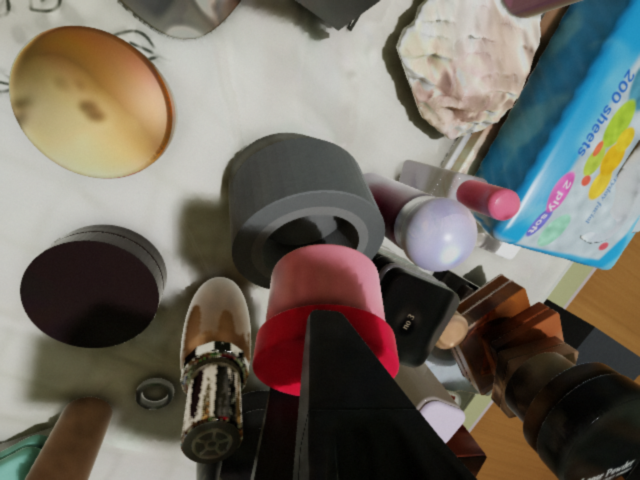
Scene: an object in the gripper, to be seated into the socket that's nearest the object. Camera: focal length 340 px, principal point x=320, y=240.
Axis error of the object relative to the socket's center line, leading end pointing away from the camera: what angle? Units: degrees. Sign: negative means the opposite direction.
6

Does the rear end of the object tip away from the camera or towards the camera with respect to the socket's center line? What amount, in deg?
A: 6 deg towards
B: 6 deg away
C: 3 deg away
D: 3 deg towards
A

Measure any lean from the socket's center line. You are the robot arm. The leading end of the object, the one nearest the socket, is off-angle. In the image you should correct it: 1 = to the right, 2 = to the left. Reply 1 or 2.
2

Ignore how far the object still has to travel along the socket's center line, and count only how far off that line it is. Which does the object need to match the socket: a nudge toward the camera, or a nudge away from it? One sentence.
It needs a nudge away from the camera.

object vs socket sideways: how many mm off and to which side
3.0 mm, right
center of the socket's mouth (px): x=311, y=249
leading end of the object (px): x=325, y=279
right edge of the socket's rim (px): x=359, y=237
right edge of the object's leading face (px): x=378, y=273
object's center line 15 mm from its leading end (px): x=325, y=306
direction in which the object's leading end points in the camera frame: [0.01, -0.72, 0.70]

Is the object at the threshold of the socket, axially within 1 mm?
no
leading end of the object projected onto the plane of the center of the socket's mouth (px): x=313, y=235
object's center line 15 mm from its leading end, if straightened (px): x=332, y=307
